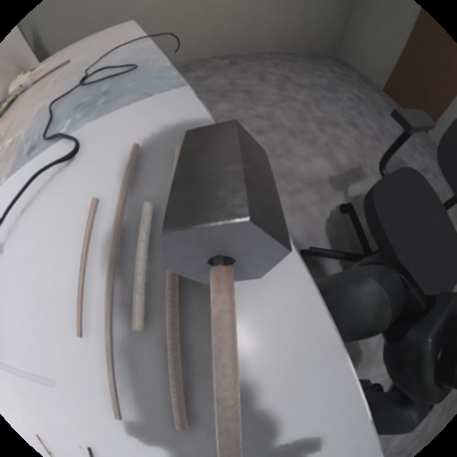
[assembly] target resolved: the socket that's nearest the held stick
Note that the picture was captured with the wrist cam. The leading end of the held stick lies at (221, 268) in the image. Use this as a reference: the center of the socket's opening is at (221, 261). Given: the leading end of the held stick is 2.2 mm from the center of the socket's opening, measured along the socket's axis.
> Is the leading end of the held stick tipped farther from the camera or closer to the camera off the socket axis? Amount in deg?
closer, 6 degrees
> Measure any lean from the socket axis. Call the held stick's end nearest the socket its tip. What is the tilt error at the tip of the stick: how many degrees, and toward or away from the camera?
6° toward the camera
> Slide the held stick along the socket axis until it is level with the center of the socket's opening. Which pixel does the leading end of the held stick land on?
(221, 262)
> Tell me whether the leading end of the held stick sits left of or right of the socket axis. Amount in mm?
left, 0.2 mm
